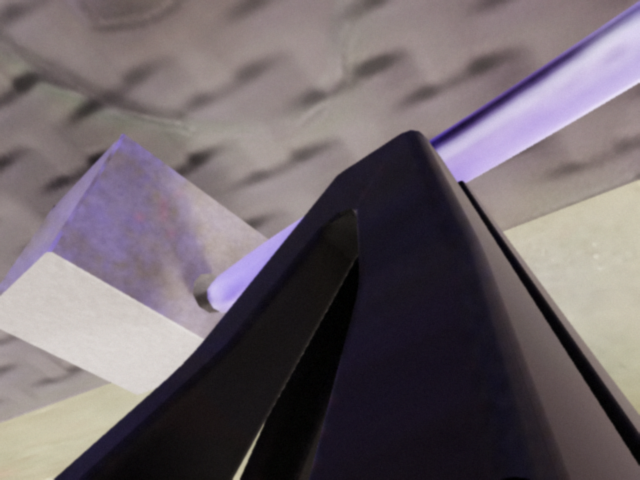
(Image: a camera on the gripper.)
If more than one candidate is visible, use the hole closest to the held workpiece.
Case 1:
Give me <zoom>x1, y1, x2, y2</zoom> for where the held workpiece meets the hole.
<zoom>170, 270, 280, 380</zoom>
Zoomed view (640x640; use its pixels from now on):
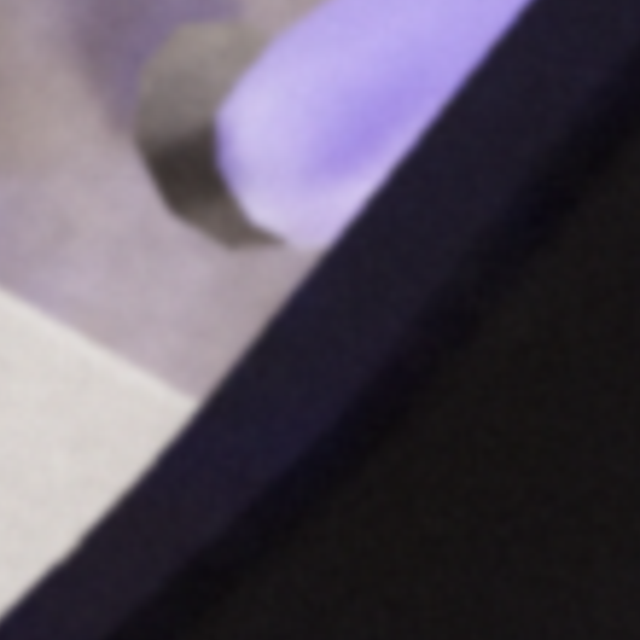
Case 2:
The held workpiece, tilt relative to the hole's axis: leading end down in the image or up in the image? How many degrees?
down, 3°
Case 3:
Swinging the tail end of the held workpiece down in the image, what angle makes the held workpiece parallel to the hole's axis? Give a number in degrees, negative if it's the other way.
3
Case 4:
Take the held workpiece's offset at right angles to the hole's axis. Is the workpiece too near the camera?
Yes
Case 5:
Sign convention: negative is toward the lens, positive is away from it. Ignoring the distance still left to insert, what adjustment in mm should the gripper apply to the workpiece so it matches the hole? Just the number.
2.0
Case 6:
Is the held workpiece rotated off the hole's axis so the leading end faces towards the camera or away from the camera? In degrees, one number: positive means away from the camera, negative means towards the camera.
-3
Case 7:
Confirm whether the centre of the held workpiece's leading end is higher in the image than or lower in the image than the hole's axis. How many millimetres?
lower, 1.4 mm
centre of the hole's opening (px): (243, 136)
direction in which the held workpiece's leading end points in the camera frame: [-0.70, 0.42, 0.58]
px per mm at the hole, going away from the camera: 24.8
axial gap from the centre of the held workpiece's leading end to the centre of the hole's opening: 3.4 mm
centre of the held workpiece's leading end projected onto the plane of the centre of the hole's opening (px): (220, 200)
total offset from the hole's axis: 2.5 mm
